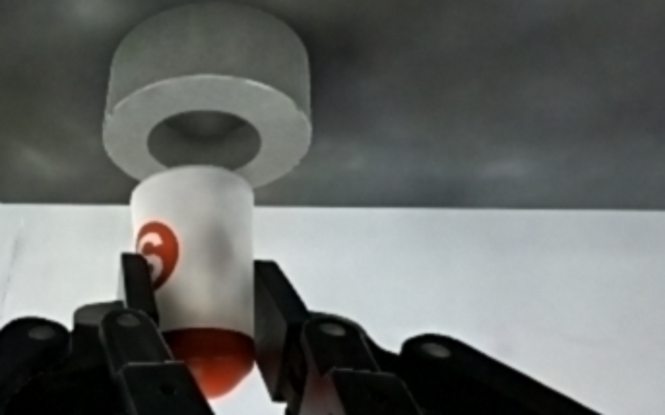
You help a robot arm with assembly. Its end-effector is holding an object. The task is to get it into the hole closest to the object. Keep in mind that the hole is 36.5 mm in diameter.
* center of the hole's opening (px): [203, 145]
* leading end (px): [190, 195]
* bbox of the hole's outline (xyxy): [146, 110, 261, 174]
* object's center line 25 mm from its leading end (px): [194, 272]
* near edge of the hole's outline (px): [205, 109]
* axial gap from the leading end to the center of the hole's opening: 0.0237 m
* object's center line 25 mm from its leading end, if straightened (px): [186, 272]
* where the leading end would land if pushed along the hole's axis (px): [194, 129]
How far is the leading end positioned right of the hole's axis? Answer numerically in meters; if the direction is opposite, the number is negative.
-0.0030
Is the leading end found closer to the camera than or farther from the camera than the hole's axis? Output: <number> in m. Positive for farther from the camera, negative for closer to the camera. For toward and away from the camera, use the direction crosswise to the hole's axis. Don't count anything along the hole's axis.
-0.0084
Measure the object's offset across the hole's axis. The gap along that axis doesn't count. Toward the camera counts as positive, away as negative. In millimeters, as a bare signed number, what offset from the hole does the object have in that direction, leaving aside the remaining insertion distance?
8.4
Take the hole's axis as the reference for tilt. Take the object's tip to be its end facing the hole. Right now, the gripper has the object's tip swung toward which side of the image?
Left
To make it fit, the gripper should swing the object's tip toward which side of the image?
Right
